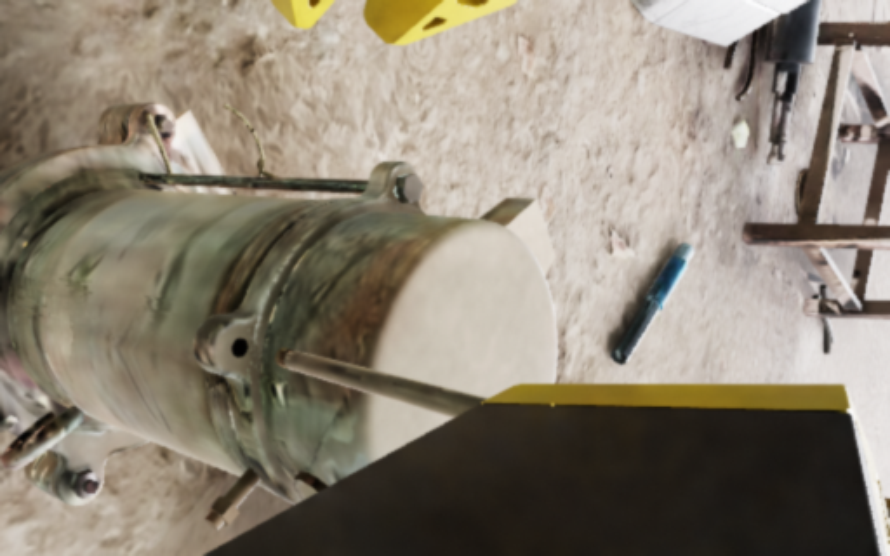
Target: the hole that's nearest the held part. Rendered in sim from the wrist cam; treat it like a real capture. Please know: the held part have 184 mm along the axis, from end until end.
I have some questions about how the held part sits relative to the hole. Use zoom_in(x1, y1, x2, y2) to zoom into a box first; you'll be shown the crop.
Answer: zoom_in(180, 260, 380, 460)
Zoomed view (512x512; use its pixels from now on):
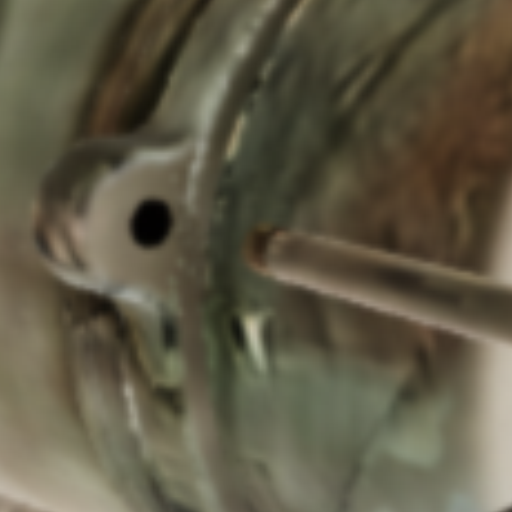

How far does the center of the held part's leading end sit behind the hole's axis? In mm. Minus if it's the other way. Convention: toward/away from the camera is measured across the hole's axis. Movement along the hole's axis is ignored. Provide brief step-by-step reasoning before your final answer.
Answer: Leading end at [262, 247], hole at [151, 223]
Gap along the axis ≈ 21.9 mm
Pushed straight in, it lands at [139, 218]
Its miss has a component of 12.1 px toward the viewer
Scale that way ≈ 6.95 px/mm
Offset = 12.1 / 6.95 = 1.7 mm
=> -1.7

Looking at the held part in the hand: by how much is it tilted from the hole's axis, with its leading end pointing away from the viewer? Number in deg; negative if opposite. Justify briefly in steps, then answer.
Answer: If it were straight, the held part would be seen about 41° from end-on
It's seen about 22° from end-on
Its tail end leans 41 - 22 = 19° toward the viewer, so its leading end points away from the viewer
=> +19
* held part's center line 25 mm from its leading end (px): [355, 273]
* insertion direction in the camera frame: [-0.77, -0.09, 0.63]
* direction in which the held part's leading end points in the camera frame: [-0.53, -0.02, 0.85]
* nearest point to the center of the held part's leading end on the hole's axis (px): [273, 252]
